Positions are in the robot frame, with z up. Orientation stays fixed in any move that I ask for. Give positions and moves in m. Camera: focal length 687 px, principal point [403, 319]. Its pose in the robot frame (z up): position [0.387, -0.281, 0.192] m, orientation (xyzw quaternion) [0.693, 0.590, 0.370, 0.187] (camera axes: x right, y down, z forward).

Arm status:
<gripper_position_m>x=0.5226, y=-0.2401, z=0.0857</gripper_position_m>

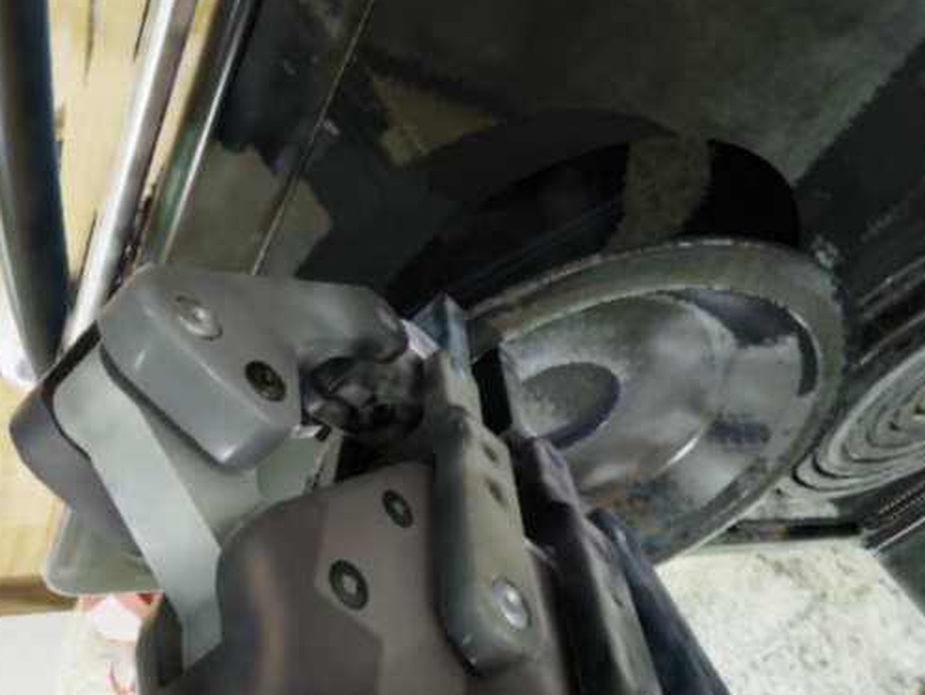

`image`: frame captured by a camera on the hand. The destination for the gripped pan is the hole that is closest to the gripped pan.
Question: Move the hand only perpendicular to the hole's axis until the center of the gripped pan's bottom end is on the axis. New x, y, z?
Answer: x=0.5057, y=-0.2293, z=0.0857

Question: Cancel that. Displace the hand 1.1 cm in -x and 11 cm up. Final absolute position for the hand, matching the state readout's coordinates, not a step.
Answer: x=0.5116, y=-0.2401, z=0.1957
